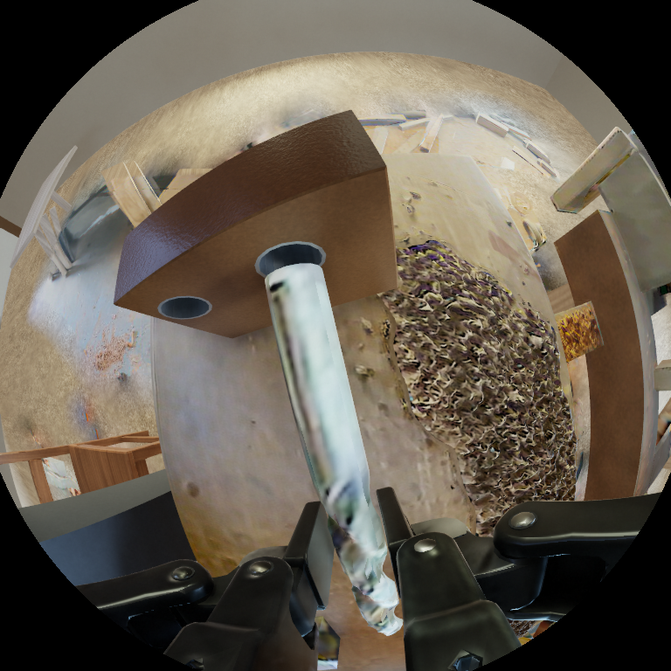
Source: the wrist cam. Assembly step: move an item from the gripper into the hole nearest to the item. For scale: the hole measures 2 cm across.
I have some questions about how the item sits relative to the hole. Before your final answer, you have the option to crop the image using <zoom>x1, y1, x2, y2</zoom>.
<zoom>110, 230, 390, 510</zoom>
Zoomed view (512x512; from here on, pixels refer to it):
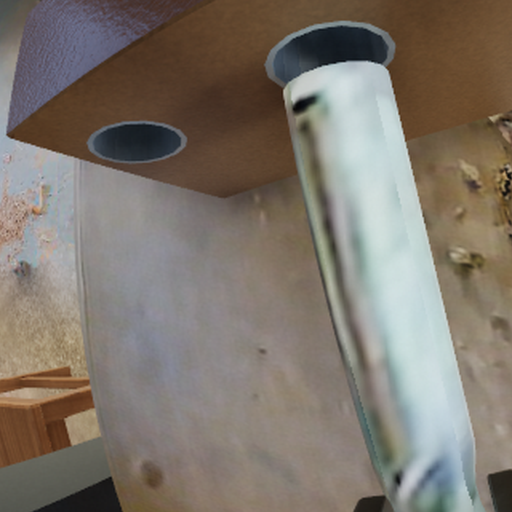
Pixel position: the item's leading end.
(335, 83)
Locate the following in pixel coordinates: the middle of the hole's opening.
(330, 60)
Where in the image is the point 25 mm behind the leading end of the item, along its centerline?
(367, 231)
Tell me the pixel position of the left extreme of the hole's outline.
(272, 71)
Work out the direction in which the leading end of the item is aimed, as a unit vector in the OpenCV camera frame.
[-0.23, -0.97, 0.08]
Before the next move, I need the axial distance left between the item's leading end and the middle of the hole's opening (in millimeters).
5 mm
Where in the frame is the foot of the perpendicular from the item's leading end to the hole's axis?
(334, 85)
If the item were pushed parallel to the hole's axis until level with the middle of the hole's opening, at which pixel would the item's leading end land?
(331, 59)
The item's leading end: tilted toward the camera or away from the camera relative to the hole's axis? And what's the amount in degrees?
Toward, 8°
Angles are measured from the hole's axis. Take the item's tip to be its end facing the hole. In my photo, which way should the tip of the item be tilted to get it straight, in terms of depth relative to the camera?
Away from the camera
